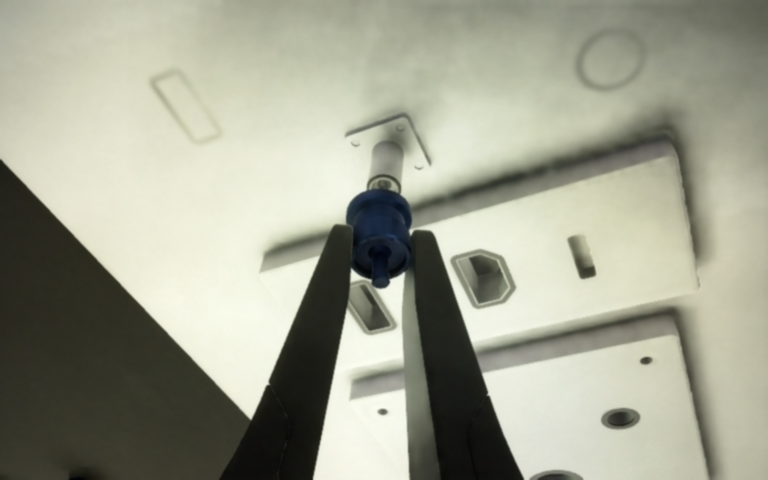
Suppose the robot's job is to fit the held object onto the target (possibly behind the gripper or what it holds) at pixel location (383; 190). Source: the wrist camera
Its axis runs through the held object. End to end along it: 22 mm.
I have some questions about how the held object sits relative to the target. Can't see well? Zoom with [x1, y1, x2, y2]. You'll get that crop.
[270, 120, 470, 320]
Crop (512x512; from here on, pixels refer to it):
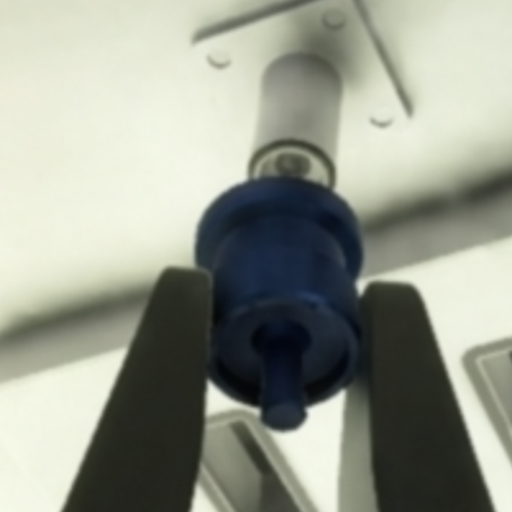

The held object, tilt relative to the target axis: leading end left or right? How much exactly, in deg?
Left, 5°

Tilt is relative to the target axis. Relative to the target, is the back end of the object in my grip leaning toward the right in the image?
Yes

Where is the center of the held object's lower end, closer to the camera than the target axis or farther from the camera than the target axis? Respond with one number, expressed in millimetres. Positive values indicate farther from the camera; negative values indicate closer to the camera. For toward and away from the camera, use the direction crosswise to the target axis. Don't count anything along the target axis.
-3

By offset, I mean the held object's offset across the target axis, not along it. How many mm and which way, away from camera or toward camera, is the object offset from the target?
3 mm toward the camera.
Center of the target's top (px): (291, 179)
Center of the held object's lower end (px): (278, 238)
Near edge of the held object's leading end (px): (286, 171)
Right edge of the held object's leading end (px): (361, 243)
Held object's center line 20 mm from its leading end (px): (282, 401)
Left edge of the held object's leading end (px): (195, 233)
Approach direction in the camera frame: [0.07, -0.66, 0.75]
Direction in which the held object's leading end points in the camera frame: [-0.02, -0.66, 0.75]
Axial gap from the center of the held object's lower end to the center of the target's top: 13 mm
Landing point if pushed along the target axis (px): (288, 152)
